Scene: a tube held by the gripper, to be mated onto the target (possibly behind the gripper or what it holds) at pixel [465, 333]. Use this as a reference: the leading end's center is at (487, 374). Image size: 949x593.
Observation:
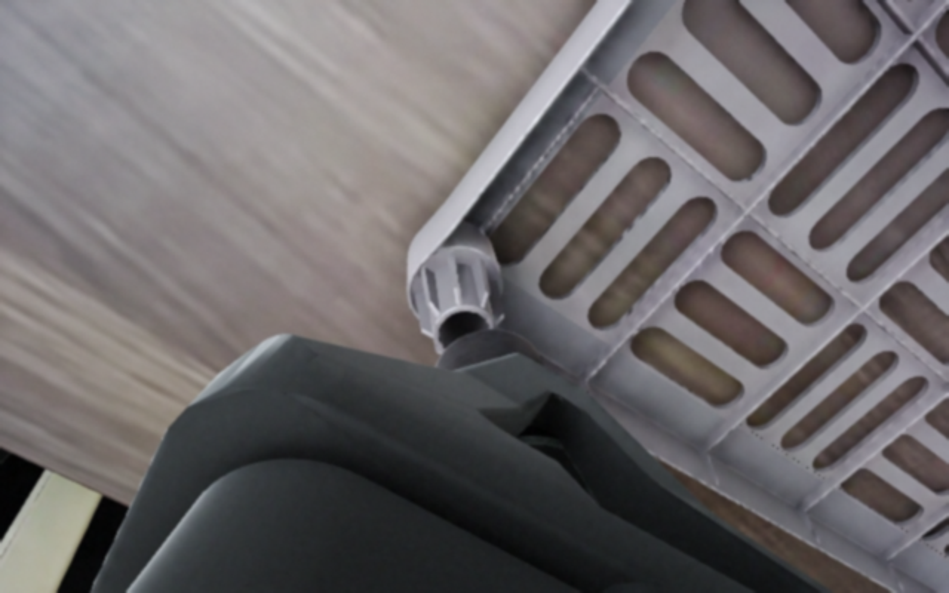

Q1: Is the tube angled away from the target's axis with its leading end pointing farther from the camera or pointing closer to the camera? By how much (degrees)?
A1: 5° farther

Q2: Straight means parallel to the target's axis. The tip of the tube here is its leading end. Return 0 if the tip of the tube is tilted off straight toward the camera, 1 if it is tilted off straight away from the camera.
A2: 1
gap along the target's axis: 15.0 mm
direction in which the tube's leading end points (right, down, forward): [-0.11, -0.41, 0.91]
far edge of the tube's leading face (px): (497, 419)
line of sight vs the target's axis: 33°

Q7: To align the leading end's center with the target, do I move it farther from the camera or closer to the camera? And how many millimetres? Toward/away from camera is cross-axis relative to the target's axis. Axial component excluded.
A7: 1.3 mm closer

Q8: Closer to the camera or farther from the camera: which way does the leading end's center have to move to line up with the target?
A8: closer
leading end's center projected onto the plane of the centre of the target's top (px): (478, 335)
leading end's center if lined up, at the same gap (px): (473, 372)
